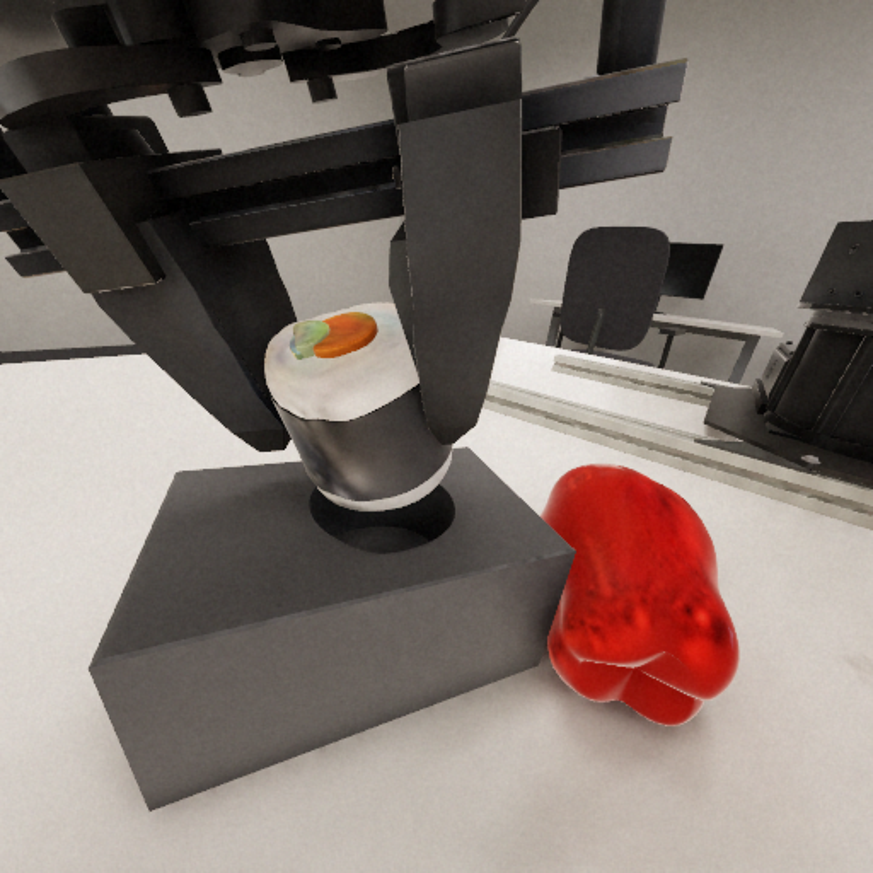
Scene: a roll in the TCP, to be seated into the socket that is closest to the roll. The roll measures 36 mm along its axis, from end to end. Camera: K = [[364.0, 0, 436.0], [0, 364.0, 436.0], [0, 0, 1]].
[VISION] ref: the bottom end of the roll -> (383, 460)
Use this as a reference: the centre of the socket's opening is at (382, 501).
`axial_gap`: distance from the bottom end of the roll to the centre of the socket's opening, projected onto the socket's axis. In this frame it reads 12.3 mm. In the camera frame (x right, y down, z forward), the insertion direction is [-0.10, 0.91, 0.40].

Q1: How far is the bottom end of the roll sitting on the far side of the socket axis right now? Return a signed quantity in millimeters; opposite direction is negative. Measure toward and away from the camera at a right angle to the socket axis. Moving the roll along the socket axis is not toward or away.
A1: -1

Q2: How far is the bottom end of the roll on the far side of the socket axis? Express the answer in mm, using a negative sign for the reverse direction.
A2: -1

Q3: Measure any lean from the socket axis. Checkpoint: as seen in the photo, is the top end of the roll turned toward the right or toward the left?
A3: left

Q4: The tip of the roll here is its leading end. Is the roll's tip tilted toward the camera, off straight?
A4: No.

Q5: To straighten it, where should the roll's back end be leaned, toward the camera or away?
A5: It should be leaned away from the camera.

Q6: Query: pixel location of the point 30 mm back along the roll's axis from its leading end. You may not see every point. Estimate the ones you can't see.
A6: (345, 351)

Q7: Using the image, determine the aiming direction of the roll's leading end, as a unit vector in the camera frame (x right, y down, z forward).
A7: [0.15, 0.75, 0.65]

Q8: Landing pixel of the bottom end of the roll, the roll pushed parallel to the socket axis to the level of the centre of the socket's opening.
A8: (381, 502)

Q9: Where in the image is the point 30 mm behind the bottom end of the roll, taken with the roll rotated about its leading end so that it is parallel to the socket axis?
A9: (390, 336)

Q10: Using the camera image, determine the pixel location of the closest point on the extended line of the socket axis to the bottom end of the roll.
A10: (384, 459)
